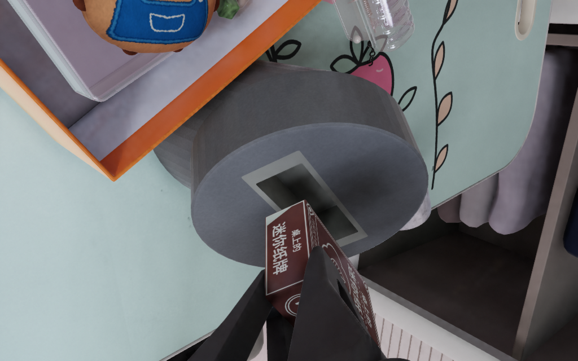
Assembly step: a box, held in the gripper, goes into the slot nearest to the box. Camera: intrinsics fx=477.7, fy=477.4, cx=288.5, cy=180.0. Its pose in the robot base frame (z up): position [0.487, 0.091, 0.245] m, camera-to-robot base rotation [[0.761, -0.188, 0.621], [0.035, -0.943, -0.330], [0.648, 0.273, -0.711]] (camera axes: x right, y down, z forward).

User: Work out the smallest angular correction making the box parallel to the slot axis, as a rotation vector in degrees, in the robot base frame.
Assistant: [9, 6, 9]
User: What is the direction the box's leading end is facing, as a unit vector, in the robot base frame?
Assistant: [0.58, 0.32, -0.75]
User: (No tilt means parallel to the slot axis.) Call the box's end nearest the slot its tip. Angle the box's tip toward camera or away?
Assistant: toward
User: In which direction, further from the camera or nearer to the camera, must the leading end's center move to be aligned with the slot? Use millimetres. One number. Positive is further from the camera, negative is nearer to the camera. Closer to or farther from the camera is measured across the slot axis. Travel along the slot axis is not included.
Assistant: -3.2
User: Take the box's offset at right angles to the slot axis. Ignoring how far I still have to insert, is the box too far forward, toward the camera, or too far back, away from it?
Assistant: It's too far back.
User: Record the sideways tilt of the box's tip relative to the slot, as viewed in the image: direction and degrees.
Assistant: Right, 4°
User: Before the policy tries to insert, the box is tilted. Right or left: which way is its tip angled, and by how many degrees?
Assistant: Right, 4 degrees
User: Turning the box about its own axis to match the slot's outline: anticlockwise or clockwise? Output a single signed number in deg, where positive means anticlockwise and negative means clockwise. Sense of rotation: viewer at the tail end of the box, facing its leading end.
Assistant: -1
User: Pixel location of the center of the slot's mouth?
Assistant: (311, 210)
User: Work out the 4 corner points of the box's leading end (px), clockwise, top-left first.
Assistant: (264, 216), (305, 198), (367, 284), (331, 298)
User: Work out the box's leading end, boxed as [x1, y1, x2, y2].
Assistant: [264, 198, 367, 298]
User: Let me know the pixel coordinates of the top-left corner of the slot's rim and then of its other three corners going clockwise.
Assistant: (255, 183), (301, 162), (358, 231), (319, 247)
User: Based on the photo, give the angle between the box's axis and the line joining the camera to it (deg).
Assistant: 47
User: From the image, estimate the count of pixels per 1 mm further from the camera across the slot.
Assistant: 1.2
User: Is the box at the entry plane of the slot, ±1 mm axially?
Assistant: no
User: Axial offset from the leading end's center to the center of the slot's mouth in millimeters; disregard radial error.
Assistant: 21.0 mm
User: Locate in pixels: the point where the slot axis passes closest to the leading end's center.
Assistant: (319, 249)
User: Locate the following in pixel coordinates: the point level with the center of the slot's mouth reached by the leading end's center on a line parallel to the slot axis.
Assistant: (311, 214)
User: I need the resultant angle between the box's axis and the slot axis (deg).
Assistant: 14
